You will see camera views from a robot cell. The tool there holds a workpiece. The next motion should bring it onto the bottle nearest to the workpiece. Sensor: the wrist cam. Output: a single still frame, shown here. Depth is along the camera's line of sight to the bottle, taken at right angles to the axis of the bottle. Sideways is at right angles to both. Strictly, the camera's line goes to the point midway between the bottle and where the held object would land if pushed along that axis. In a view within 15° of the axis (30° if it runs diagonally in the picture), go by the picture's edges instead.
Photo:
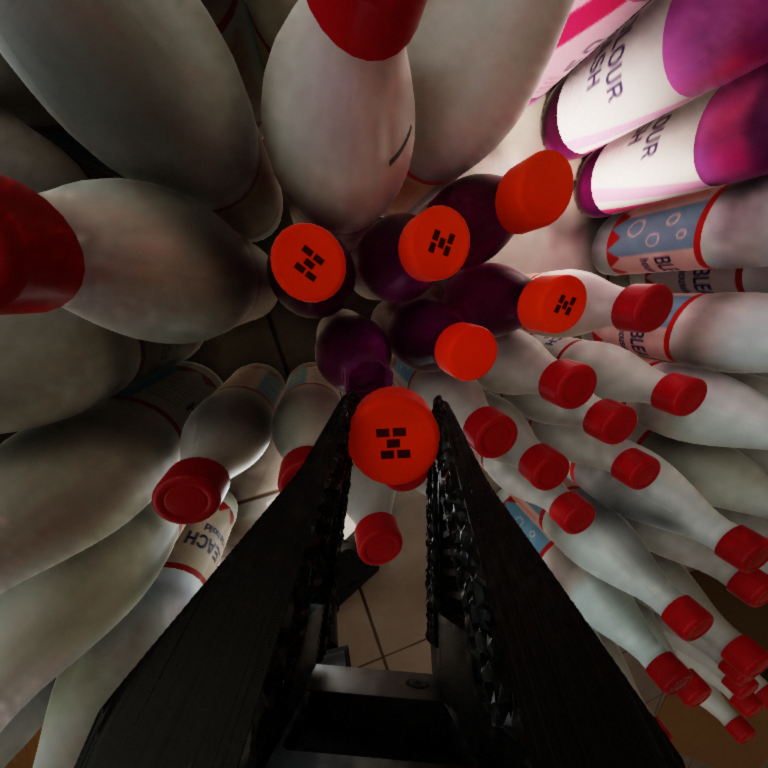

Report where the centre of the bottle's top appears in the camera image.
(369, 382)

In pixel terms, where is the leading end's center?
(392, 427)

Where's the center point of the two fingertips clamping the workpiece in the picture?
(394, 403)

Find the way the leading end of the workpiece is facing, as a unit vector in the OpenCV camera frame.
[0.02, -0.15, 0.99]

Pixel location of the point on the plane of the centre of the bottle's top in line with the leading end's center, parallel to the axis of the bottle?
(373, 391)

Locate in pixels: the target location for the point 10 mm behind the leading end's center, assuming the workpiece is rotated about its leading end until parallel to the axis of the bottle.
(400, 441)

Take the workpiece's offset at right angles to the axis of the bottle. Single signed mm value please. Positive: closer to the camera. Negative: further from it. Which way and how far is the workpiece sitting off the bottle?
-5.2

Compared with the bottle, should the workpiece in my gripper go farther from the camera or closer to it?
It should go closer to the camera.

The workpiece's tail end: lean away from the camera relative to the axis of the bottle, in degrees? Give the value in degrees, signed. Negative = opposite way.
-15

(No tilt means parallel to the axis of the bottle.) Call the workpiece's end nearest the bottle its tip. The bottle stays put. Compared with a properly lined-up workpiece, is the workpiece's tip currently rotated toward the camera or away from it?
The tip is rotated 15° away from the camera.

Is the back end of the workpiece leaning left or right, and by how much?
Left, 8°

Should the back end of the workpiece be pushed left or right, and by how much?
Right, 8°
